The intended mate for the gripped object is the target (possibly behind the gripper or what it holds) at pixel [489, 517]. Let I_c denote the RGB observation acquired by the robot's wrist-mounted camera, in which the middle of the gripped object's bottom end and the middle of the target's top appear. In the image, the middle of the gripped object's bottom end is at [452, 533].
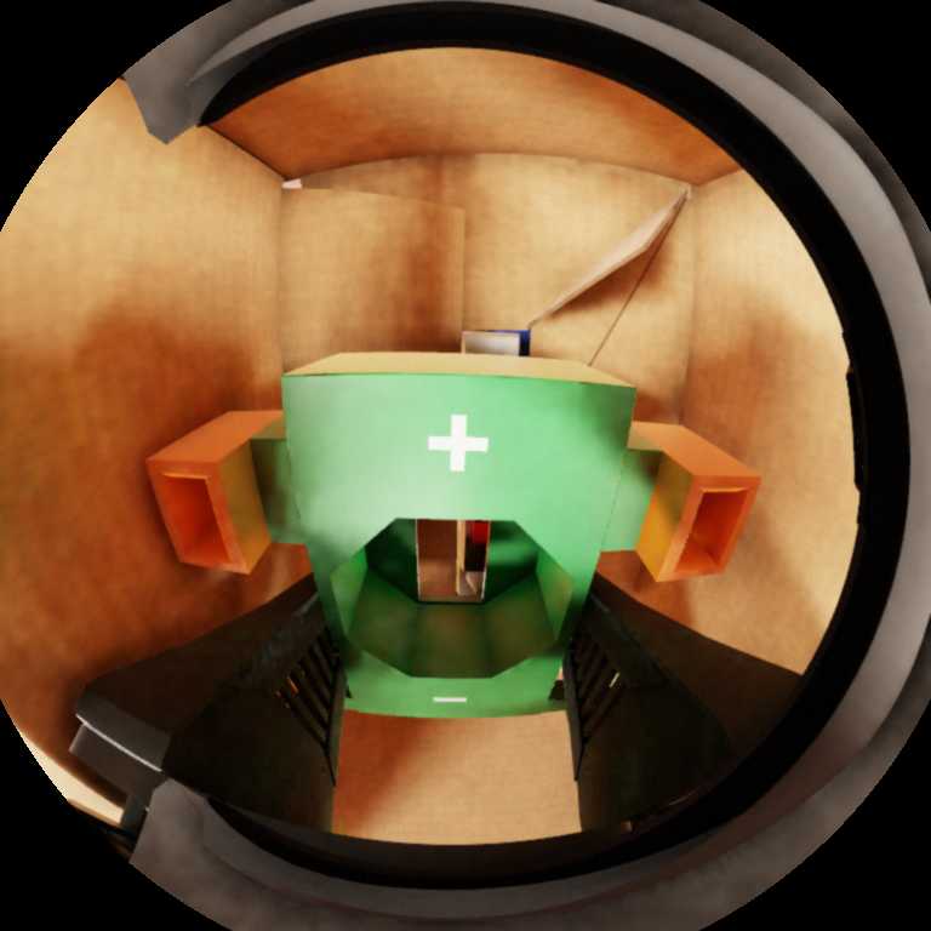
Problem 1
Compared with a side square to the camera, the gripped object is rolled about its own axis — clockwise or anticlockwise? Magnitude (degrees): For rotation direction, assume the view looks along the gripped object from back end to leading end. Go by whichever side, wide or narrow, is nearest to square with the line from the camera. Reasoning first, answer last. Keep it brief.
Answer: Across its leading end, its midline runs from [353, 529] to [551, 534]
Square to the camera, that would run from [353, 531] to [551, 532]
So it's rolled about 1° clockwise
So: 1° clockwise
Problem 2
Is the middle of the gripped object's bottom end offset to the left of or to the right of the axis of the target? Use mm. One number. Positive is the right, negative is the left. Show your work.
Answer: Leading end at [452, 533], target at [489, 517]
Gap along the axis ≈ 3.4 mm
Pushed straight on, it lands at [452, 527]
Its miss has a component of 37.9 px to the left
Scale that way ≈ 3.43 px/mm
Offset = 37.9 / 3.43 = 11.0 mm
So: -11.0
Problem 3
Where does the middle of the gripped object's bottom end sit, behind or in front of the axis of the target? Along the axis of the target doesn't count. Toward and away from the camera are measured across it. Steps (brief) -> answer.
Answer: Leading end at [452, 533], target at [489, 517]
Gap along the axis ≈ 3.4 mm
Pushed straight on, it lands at [452, 527]
Its miss has a component of 7.3 px away from the viewer
Scale that way ≈ 2.9 px/mm
Offset = 7.3 / 2.9 = 2.5 mm
So: Behind
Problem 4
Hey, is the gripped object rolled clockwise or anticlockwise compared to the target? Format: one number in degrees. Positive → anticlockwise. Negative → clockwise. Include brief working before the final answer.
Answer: Across its leading end, its midline runs from [353, 529] to [551, 534]
Matched to the target, that would run from [353, 530] to [551, 533]
So it's rolled about 1° clockwise
So: -1
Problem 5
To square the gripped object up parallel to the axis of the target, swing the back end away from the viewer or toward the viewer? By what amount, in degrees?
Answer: 1° toward
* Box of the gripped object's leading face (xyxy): [338, 353, 577, 641]
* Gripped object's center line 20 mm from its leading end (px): [452, 580]
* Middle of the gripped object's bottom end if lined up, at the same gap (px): [490, 523]
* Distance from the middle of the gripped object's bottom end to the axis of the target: 11.3 mm
